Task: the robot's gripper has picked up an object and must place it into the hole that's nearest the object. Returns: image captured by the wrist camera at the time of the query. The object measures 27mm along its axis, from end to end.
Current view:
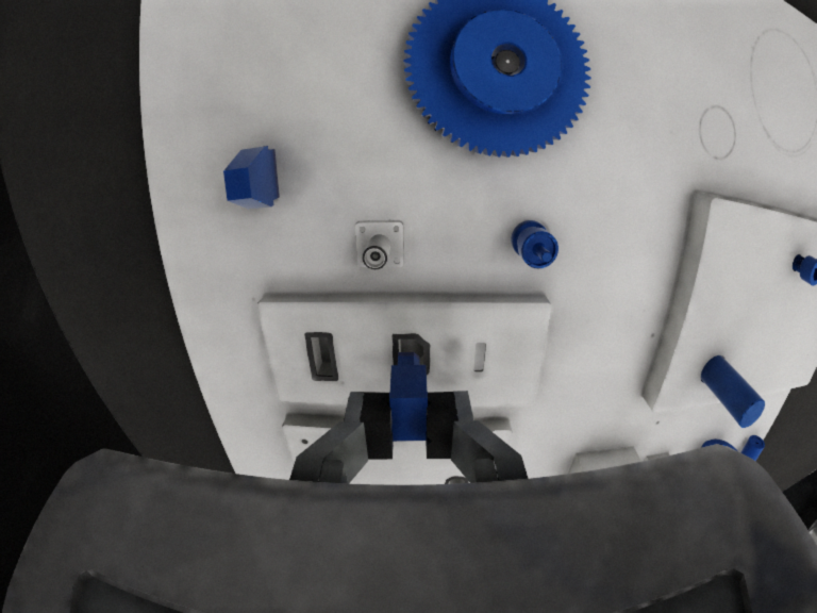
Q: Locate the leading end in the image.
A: (409, 369)

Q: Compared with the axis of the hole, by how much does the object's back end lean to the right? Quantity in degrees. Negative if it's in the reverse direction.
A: 3

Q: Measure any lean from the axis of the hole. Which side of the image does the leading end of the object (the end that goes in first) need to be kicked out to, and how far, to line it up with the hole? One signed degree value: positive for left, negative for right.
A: -3°

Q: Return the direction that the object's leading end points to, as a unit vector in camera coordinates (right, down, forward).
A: [0.00, -0.50, 0.87]

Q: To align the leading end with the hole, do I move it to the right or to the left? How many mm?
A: Right, 0.5 mm

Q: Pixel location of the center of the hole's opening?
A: (411, 359)

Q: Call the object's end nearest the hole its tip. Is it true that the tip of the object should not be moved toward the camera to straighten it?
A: Yes

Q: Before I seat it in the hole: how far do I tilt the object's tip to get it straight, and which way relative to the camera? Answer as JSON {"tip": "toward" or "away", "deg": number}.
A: {"tip": "away", "deg": 4}

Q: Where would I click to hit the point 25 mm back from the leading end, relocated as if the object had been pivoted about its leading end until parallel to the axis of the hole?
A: (406, 412)

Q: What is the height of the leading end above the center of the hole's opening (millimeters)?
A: 7.2 mm
